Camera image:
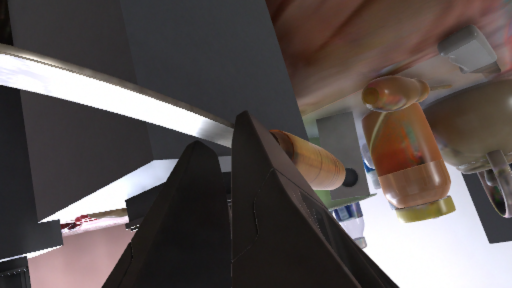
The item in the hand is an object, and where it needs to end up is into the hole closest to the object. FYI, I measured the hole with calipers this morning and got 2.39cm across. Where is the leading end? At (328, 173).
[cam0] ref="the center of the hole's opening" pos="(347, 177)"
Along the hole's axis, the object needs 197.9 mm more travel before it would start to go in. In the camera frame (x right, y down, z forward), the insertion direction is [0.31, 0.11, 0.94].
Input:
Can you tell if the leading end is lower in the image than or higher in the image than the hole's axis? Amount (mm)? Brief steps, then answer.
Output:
Leading end at (328, 173), hole at (347, 177)
Gap along the axis ≈ 197.9 mm
Pushed straight in, it lands at (347, 177)
Its miss has a component of 0.3 px toward the bottom of the picture
Scale that way ≈ 0.85 px/mm
Offset = 0.3 / 0.85 = 0.4 mm
=> Lower, 0.4 mm
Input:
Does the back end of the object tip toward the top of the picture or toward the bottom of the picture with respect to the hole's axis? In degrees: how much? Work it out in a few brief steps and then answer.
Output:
Leading end at (328, 173)
50 mm back along its center line: (301, 163)
If it were straight, that would be at (317, 170)
The difference has a component of 7.7 px toward the top of the picture
At about 2.02 px/mm, that's 7.7 / 2.02 = 3.8 mm
Its back end leans asin(3.8 / 50) = 4° that way, so its leading end points toward the bottom of the picture
=> Up, 4°
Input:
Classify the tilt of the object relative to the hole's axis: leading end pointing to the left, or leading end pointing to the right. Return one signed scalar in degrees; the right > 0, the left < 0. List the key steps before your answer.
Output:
Leading end at (328, 173)
50 mm back along its center line: (301, 163)
If it were straight, that would be at (317, 170)
The difference has a component of 16.9 px to the left
At about 2.01 px/mm, that's 16.9 / 2.01 = 8.4 mm
Its back end leans asin(8.4 / 50) = 10° that way, so its leading end points to the right
=> 10
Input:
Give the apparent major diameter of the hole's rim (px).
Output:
21 px
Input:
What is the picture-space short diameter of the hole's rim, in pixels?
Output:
20 px
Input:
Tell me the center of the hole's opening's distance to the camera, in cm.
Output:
41.5 cm
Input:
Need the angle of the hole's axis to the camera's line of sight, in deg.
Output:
3°
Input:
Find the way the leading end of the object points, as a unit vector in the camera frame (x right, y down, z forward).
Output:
[0.47, 0.18, 0.87]
